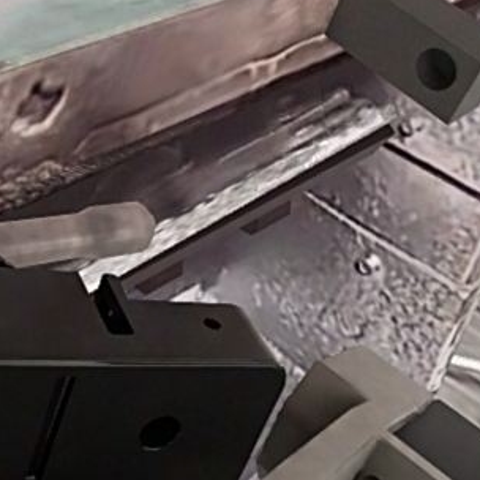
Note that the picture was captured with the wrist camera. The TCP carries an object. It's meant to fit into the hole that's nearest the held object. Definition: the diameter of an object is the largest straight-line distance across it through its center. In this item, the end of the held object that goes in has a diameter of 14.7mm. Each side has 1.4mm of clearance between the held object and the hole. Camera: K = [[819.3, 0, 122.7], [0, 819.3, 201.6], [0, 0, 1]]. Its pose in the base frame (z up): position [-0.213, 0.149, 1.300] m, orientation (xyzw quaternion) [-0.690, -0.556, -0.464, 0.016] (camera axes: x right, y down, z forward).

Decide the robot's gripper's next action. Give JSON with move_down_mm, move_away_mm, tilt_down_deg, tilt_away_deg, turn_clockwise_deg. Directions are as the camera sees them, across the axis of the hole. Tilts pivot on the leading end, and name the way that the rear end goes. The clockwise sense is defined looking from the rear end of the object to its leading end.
{"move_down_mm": 0.2, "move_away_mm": 0.2, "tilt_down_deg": 15, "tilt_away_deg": 10, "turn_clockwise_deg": 0}
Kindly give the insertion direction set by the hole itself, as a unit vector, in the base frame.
[0.00, 1.00, 0.00]
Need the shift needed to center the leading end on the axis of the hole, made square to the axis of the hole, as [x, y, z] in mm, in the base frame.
[0.3, 0.0, 0.0]
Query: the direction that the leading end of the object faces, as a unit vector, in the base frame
[0.30, 0.95, 0.09]
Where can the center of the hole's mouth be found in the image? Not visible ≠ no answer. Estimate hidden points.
(435, 69)
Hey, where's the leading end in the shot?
(143, 226)
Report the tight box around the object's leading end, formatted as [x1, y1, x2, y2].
[130, 205, 158, 247]
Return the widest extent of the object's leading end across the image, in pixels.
43 px
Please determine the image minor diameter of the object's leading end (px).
28 px
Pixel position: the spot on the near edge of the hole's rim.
(453, 59)
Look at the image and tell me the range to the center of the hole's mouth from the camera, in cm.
35.0 cm
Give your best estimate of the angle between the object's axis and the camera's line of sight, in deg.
48.4°
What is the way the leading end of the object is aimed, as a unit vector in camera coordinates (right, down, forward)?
[0.76, -0.08, 0.65]
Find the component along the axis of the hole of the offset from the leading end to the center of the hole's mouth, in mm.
155.9 mm
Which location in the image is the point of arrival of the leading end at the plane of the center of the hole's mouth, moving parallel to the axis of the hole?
(436, 69)
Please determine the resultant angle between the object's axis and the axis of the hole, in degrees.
18.2°
